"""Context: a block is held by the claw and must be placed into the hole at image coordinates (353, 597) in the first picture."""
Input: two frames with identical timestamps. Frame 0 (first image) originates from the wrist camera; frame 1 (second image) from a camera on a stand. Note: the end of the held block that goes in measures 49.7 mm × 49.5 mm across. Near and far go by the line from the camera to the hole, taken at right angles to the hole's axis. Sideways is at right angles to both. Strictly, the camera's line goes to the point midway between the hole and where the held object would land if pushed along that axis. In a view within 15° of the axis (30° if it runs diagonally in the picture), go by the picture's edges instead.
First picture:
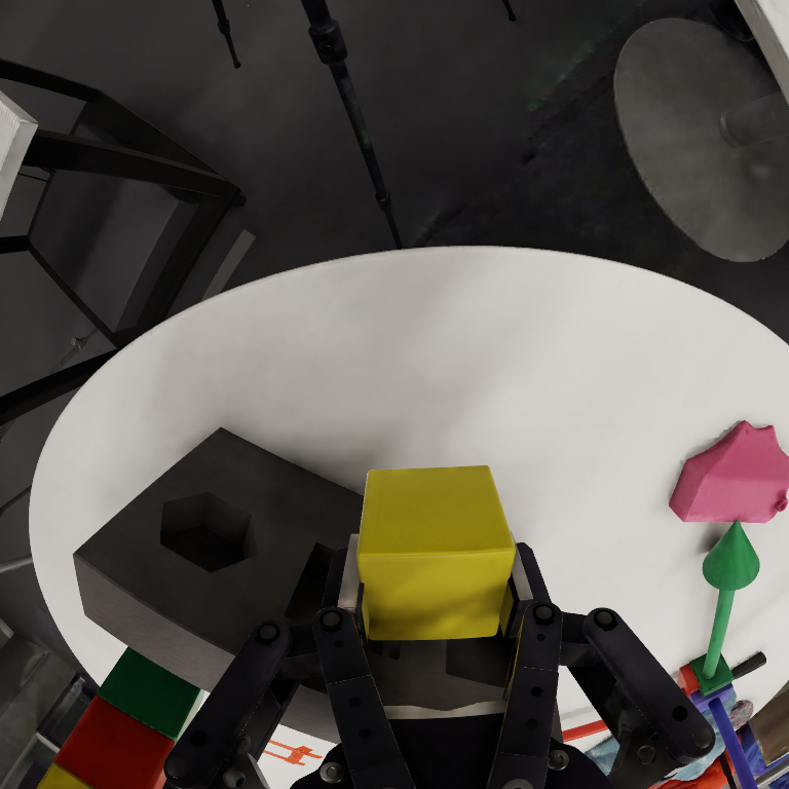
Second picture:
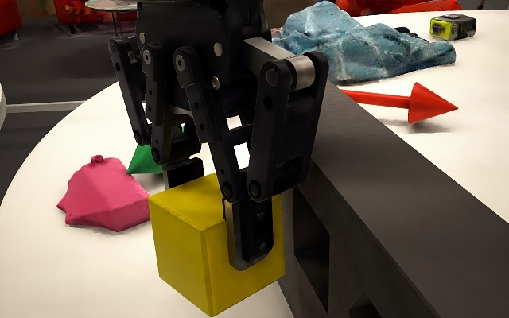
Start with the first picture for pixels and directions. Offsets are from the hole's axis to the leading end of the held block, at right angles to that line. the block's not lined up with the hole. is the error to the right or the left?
to the right

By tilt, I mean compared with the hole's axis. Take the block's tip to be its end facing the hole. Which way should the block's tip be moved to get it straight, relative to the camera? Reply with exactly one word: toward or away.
toward

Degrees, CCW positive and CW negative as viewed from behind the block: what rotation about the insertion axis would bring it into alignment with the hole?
-6°

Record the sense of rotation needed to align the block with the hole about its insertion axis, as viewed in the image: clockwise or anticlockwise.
clockwise

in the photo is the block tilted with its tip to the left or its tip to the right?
right
